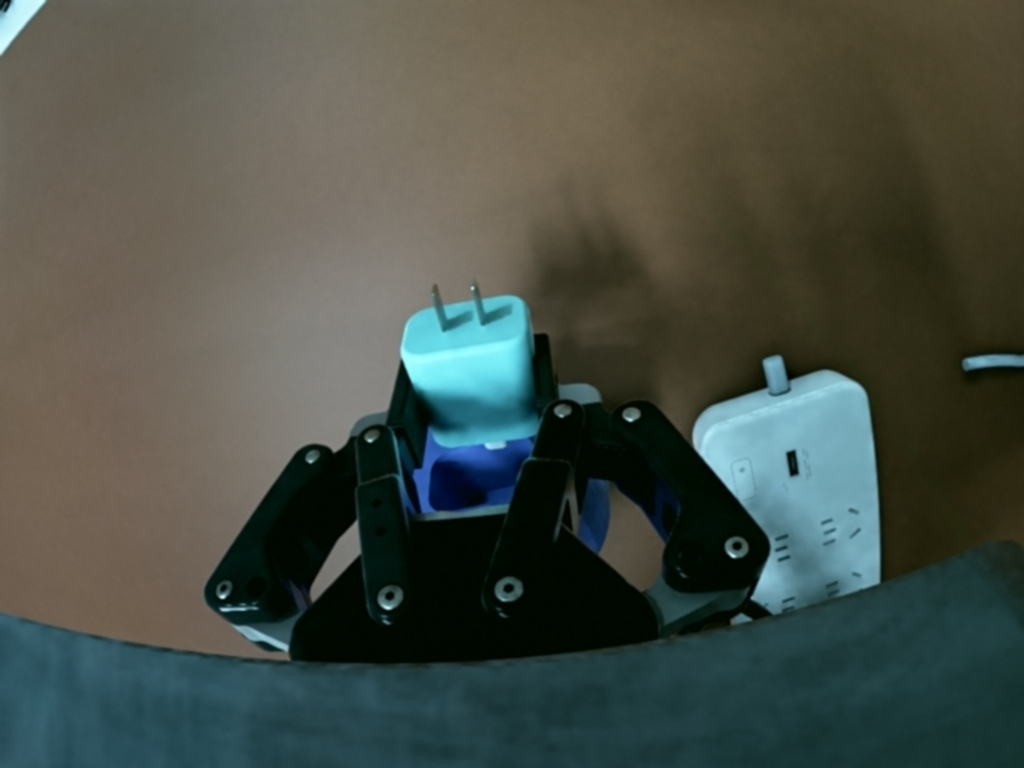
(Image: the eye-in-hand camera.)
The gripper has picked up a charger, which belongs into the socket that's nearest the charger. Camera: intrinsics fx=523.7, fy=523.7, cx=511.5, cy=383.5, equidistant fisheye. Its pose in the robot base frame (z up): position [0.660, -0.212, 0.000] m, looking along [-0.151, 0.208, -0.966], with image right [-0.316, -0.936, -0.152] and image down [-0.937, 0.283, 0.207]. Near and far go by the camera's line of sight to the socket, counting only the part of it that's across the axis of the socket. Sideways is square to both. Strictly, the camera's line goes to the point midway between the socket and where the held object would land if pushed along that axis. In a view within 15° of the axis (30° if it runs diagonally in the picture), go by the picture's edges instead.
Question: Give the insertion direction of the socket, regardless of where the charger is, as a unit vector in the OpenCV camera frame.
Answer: [0.34, 0.68, 0.65]
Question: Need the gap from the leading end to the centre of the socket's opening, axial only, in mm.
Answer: 1 mm
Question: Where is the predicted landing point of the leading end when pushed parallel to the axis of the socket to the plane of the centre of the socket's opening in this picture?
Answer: [498, 447]
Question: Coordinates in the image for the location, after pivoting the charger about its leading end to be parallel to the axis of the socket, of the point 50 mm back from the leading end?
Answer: [443, 355]
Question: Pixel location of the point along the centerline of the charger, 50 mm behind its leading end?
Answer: [470, 346]
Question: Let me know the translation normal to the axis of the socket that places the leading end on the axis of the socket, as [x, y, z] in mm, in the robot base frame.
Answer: [-5.5, 8.3, 8.7]
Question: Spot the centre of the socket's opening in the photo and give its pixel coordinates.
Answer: [479, 472]
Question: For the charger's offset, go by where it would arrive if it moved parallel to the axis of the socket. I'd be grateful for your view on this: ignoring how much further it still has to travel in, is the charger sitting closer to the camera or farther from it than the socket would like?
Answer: farther
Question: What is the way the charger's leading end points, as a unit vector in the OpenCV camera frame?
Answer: [0.16, 0.74, 0.66]
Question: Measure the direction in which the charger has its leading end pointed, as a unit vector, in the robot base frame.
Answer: [-0.84, 0.19, -0.51]
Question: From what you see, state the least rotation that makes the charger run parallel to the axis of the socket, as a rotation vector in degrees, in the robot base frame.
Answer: [-6, -1, 9]
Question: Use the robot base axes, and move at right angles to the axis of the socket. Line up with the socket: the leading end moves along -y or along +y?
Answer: +y
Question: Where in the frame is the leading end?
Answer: [497, 445]
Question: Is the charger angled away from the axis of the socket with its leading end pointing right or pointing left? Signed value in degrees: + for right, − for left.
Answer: -10
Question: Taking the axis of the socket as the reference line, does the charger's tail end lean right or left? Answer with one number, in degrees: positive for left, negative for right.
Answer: -10
